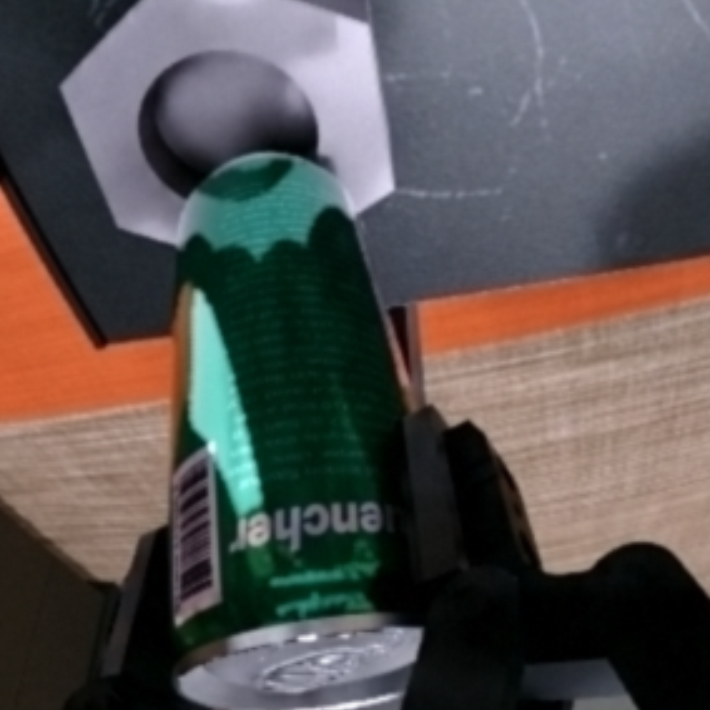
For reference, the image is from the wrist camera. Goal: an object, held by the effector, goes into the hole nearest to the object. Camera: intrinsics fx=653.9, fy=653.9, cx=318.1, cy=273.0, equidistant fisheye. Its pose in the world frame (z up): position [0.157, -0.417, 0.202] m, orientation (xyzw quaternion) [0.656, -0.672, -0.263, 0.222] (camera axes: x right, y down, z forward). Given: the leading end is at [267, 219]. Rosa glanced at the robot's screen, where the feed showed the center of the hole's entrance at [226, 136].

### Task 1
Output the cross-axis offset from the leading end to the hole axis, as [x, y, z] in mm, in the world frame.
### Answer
[23.8, 10.9, 0.0]
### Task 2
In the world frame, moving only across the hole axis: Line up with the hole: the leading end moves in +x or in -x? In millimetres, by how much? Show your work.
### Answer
Move right ≈ -17.8 mm, along [-0.31, -0.95, 0.00]
Move away from the camera ≈ -19.2 mm, along [-0.95, 0.31, 0.00]
x: -17.8 × -0.31 + -19.2 × -0.95 = 23.8 mm
Answer: 23.8 mm +x
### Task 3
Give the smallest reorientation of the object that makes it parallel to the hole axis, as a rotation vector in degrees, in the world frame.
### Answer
[-10, 0, 0]
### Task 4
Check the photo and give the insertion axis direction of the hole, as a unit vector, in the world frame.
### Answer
[0.00, 0.00, -1.00]
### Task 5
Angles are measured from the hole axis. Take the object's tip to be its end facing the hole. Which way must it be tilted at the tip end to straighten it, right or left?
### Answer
right
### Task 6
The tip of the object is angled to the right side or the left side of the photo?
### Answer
It is angled to the left side.
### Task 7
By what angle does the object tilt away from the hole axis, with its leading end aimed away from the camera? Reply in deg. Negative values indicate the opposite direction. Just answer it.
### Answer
+3
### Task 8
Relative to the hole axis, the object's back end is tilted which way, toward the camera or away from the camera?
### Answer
Toward
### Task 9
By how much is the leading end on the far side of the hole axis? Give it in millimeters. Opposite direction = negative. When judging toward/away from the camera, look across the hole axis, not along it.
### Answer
+19.2
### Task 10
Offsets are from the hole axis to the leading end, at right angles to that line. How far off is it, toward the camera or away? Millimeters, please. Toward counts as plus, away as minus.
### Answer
-19.2 mm
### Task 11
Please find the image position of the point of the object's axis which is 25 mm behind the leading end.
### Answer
[273, 272]
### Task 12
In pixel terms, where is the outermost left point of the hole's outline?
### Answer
[138, 114]
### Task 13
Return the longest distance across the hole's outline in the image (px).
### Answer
183
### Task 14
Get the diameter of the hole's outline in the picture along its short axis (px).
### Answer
159
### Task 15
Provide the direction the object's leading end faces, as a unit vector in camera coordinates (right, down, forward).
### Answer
[-0.13, -0.64, 0.76]
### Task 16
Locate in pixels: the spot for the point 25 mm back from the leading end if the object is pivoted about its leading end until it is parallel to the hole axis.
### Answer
[257, 273]
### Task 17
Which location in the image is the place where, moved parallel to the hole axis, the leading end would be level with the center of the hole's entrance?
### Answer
[270, 202]
